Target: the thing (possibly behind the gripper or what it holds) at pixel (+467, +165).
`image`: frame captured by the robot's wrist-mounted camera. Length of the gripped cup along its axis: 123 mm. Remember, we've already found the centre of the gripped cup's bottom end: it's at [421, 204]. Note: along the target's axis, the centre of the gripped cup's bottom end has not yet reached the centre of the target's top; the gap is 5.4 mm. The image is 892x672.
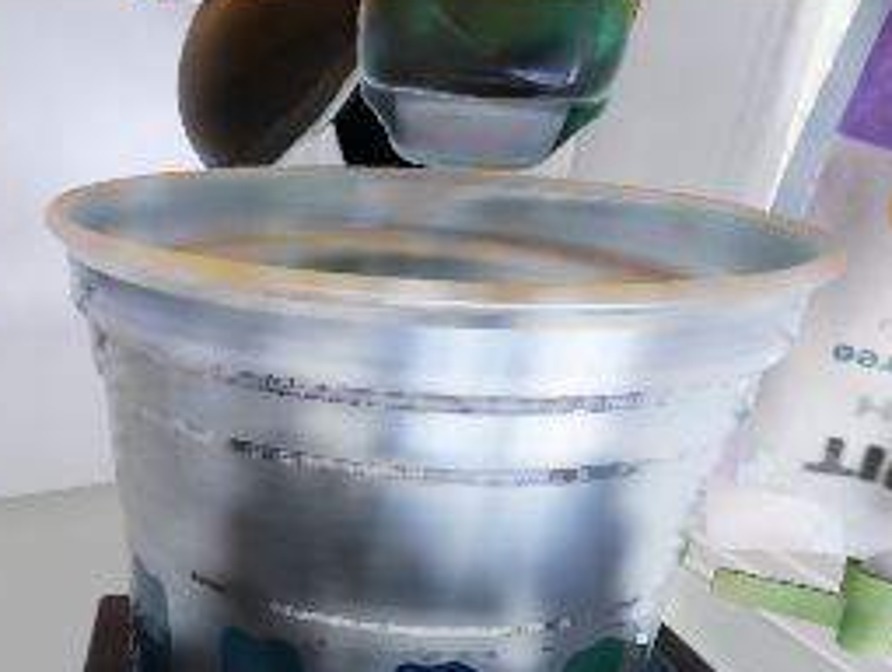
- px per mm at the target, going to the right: 8.2
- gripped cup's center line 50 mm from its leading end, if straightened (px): [380, 538]
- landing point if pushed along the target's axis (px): [427, 160]
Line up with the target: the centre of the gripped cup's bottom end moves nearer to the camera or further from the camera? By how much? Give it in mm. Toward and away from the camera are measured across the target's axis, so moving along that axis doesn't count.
Hard to tell from this view: probably between 7.0 mm nearer and 4.0 mm further. A closer look or another angle would help.
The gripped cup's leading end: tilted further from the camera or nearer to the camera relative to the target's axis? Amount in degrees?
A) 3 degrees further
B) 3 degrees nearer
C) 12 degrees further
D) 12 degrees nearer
A
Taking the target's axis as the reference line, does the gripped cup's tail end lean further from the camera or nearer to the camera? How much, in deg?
nearer, 3 degrees
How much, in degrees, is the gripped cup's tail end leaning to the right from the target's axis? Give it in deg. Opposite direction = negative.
1
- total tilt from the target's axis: 4 degrees
